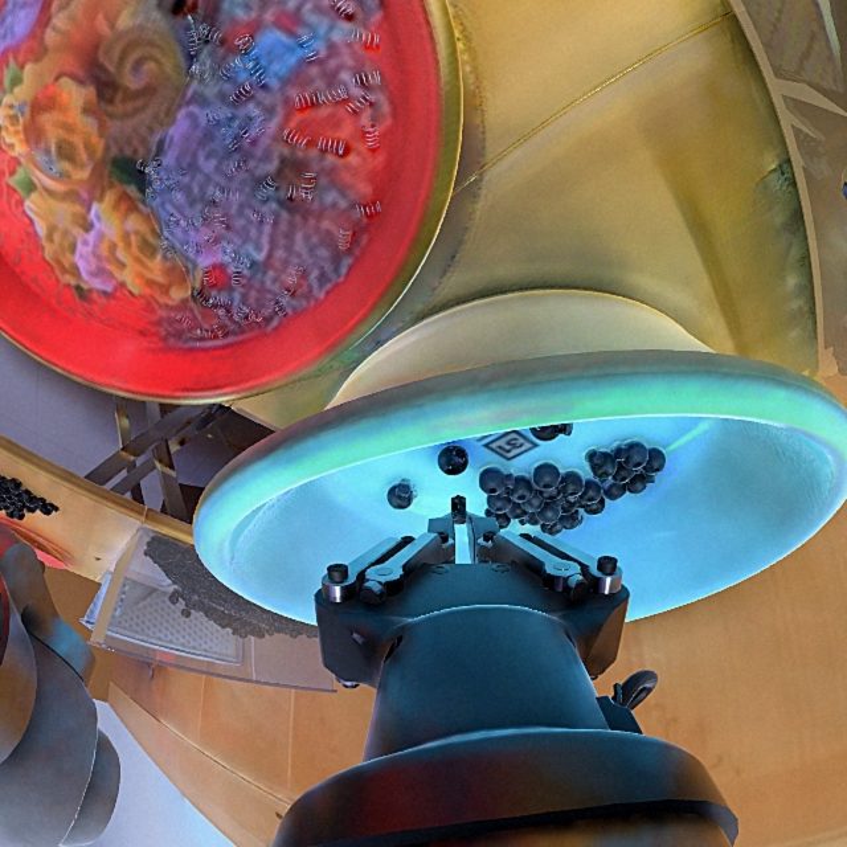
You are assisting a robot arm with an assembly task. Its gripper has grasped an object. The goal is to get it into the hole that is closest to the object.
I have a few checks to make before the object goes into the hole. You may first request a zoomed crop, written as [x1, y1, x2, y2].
[380, 410, 520, 550]
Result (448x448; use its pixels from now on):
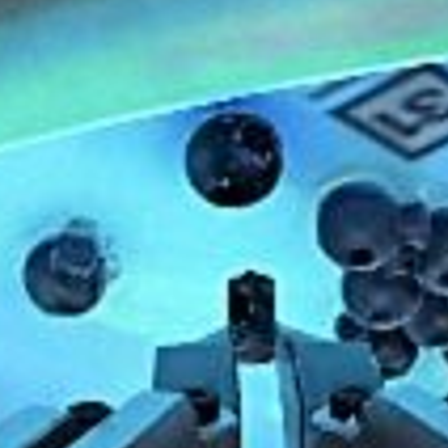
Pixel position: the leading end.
(250, 273)
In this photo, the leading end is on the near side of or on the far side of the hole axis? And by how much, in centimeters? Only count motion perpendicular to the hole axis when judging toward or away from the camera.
0.24 cm to the far side
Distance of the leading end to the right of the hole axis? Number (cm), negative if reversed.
0.20
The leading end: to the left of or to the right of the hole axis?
right
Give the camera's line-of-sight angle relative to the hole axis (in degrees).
60
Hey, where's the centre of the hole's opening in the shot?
(235, 192)
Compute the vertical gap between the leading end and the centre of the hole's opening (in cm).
1.46
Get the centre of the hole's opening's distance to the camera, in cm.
24.1 cm
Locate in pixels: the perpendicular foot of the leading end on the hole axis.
(238, 267)
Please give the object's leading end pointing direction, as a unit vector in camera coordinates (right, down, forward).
[0.01, -0.81, 0.59]
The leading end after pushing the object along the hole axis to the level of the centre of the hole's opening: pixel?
(247, 199)
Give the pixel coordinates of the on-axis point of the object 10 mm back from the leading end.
(252, 326)
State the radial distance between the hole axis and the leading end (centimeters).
0.32
